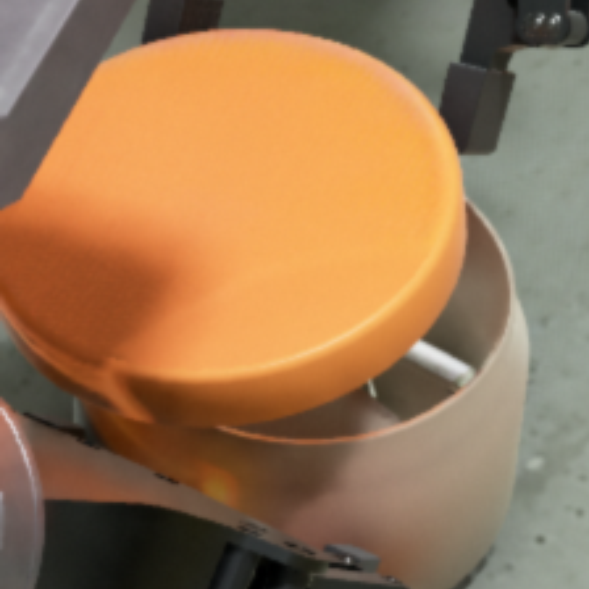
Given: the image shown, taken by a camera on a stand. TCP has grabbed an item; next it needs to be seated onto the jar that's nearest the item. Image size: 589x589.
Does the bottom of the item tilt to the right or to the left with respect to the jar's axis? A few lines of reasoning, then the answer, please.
Bottom at (229,240)
10 mm back along its center line: (222,205)
If it were straight, that would be at (230,203)
The difference has a component of 7.3 px to the left
At about 5.4 px/mm, that's 7.3 / 5.4 = 1.4 mm
Its top leans asin(1.4 / 10) = 8° that way, so its bottom points to the right
Final answer: right

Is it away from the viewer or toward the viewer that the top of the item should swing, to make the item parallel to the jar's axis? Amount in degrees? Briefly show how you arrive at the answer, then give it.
Bottom at (229,240)
10 mm back along its center line: (222,205)
If it were straight, that would be at (230,203)
The difference has a component of 1.3 px toward the viewer
At about 3.81 px/mm, that's 1.3 / 3.81 = 0.3 mm
Its top leans asin(0.3 / 10) = 2° that way, so its bottom points away from the viewer
Final answer: 2° away

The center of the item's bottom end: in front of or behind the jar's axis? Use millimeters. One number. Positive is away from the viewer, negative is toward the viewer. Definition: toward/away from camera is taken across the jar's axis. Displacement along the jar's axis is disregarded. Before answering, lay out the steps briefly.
Bottom at (229,240), jar at (305,285)
Gap along the axis ≈ 18.8 mm
Pushed straight on, it lands at (228,307)
Its miss has a component of 24.4 px toward the viewer
Scale that way ≈ 3.75 px/mm
Offset = 24.4 / 3.75 = 6.5 mm
Final answer: -6.5

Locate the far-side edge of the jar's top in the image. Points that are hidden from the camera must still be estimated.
(307,137)

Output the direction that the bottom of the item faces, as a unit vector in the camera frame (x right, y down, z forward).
[0.01, 0.64, 0.77]

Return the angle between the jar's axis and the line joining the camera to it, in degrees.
43
